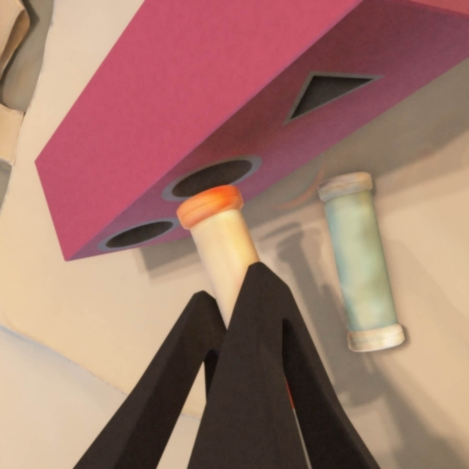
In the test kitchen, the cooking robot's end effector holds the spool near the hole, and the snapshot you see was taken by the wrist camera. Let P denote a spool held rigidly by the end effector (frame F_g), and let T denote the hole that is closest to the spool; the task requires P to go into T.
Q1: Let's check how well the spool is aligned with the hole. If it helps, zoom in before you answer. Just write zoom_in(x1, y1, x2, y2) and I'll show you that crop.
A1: zoom_in(120, 110, 320, 310)
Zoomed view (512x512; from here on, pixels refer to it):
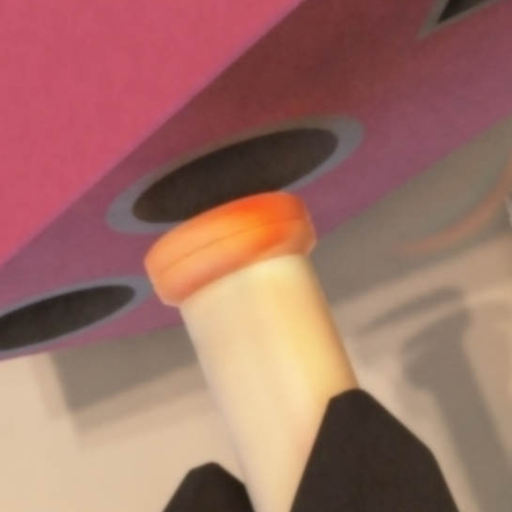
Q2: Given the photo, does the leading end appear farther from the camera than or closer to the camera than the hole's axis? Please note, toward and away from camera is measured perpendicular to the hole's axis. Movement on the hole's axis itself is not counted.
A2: Closer
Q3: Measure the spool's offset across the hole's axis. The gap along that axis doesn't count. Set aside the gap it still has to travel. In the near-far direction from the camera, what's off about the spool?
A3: It's too near the camera.
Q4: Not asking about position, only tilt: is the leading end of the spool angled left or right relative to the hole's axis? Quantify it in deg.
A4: 1° left
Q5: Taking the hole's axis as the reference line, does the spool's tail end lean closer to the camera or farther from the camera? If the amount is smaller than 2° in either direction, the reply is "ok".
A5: ok
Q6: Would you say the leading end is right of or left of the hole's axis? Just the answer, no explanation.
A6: Left
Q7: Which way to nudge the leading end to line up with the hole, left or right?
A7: Right
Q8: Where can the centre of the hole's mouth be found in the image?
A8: (235, 178)
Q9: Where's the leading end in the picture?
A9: (221, 224)
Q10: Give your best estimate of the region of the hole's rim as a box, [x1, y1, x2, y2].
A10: [132, 128, 338, 223]
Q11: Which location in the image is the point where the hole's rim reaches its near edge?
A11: (225, 146)
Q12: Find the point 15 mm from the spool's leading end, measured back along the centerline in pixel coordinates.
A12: (271, 356)
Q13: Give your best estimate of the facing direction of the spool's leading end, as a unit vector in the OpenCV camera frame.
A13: [-0.35, -0.92, 0.15]
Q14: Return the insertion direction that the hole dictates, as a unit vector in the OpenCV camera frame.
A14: [-0.34, -0.93, 0.17]
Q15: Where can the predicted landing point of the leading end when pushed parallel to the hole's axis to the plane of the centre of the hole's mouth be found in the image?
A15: (203, 176)
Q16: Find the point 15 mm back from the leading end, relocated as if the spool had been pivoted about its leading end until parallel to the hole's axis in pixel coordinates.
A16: (268, 356)
